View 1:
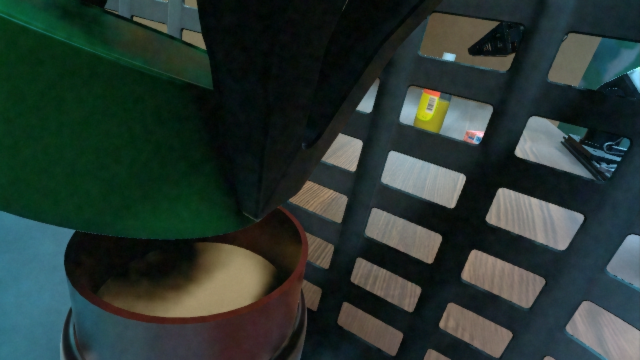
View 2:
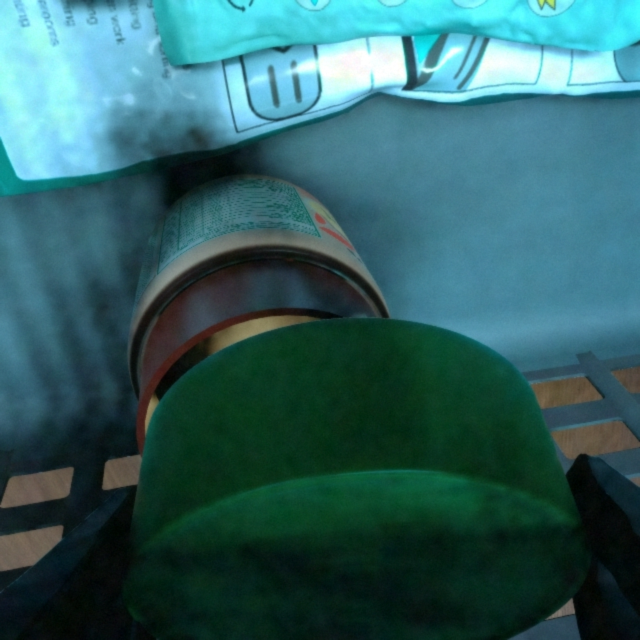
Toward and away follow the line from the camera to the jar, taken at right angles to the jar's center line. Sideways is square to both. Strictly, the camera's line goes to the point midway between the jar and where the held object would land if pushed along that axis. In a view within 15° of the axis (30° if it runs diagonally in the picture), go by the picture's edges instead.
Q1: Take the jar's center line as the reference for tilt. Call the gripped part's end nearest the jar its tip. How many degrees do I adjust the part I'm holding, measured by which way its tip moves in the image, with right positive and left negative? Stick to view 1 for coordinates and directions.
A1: 15°

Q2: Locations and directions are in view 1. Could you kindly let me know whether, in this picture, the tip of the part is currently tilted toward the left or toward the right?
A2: The tip is tilted toward the left.

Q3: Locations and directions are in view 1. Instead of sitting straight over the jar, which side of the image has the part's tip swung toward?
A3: Left

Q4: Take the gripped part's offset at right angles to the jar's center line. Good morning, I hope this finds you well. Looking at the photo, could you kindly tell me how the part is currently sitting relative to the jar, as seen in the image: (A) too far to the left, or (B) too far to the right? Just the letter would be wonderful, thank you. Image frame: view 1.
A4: A

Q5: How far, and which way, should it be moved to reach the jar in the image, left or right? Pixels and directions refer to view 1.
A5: 14.9 mm right

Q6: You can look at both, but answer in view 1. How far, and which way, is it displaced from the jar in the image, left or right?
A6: 14.9 mm left
